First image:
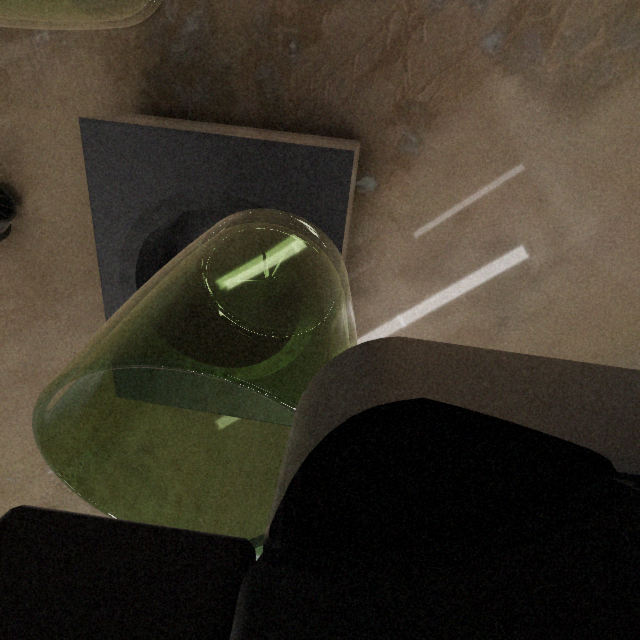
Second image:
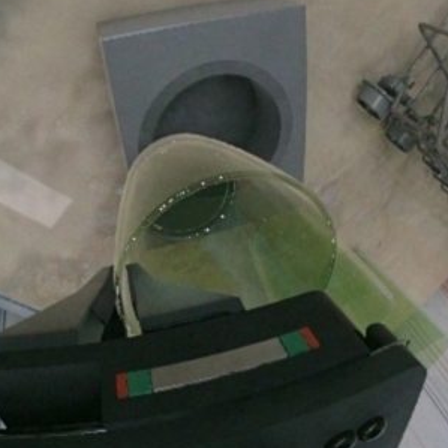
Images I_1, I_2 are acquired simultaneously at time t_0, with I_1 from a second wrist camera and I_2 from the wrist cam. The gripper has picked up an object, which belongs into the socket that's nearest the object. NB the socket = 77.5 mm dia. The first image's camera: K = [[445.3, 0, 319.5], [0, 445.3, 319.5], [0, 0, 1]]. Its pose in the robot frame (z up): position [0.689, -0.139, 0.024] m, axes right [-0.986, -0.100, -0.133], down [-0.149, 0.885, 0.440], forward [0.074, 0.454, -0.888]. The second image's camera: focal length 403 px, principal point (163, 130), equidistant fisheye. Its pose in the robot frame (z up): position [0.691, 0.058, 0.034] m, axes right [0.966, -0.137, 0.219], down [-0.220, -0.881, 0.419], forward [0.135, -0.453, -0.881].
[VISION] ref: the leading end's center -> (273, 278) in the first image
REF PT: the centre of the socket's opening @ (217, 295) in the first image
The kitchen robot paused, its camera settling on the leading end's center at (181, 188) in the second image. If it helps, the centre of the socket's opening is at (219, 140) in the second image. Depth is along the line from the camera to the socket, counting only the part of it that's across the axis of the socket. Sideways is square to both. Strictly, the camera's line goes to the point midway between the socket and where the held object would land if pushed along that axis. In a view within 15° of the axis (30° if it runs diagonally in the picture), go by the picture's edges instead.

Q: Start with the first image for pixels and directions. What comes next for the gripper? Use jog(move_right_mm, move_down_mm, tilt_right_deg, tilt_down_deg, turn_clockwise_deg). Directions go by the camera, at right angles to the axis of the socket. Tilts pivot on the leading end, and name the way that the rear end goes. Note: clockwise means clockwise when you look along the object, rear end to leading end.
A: jog(-29.2, 14.2, 0, -12, 0)
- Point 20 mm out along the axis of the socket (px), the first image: (201, 314)
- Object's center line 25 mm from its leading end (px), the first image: (258, 315)
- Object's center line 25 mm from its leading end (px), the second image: (192, 206)
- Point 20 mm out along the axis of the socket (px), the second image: (232, 157)
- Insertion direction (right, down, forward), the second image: [-0.22, -0.42, 0.88]
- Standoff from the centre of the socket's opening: 12 mm
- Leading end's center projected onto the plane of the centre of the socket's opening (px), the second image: (176, 177)
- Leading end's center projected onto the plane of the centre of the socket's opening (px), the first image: (279, 268)

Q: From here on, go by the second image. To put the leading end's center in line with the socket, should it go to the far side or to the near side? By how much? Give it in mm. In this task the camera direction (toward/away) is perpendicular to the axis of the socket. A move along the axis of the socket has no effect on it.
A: 6 mm to the near side

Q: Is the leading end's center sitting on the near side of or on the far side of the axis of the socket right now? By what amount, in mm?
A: 6 mm to the far side
